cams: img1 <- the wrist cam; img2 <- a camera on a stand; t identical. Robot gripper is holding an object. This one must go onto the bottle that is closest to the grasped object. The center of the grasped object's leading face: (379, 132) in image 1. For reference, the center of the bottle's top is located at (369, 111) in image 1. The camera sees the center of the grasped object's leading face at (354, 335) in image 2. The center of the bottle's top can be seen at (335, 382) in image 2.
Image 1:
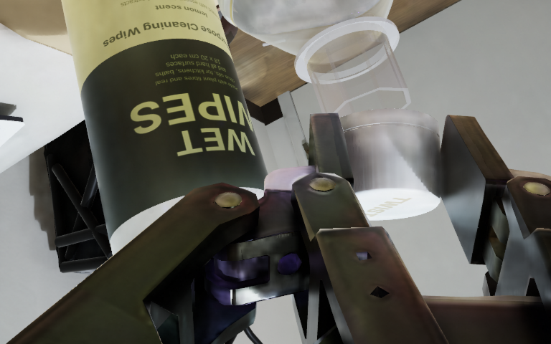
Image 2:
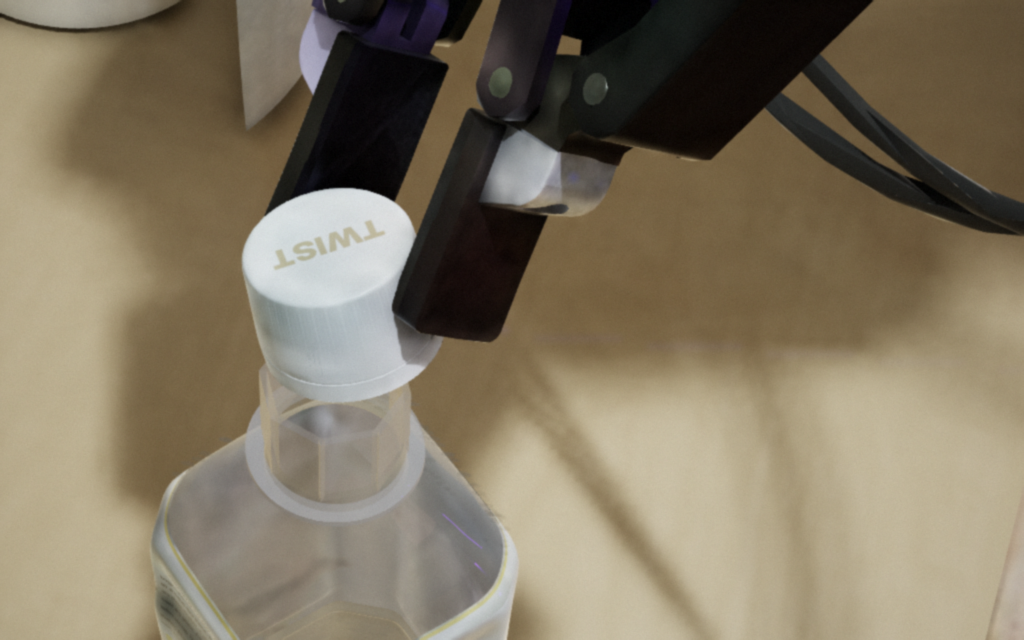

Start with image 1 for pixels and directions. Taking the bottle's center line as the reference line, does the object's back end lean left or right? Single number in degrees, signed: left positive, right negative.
15
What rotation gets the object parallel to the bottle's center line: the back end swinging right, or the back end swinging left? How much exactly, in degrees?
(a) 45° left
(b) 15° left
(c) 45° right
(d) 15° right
d
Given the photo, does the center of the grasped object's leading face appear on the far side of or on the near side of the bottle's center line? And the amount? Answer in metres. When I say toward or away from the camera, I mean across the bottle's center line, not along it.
0.0048 m to the near side
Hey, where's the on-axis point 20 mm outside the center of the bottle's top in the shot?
(392, 172)
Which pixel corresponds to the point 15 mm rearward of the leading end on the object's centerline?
(383, 183)
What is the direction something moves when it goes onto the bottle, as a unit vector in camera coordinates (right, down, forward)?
[-0.27, -0.89, 0.37]
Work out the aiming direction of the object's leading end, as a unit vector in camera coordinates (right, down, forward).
[-0.01, -0.94, 0.33]
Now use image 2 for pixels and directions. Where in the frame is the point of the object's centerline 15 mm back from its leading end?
(336, 272)
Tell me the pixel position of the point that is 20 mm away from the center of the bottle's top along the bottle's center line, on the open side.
(335, 314)
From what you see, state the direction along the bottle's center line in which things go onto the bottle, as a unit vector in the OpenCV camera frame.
[-0.06, 0.59, 0.81]
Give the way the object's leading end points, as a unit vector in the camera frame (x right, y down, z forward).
[0.16, 0.71, 0.69]
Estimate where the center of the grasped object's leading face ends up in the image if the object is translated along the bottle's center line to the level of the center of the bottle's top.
(353, 366)
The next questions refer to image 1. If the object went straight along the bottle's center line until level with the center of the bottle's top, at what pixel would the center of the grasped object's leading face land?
(368, 104)
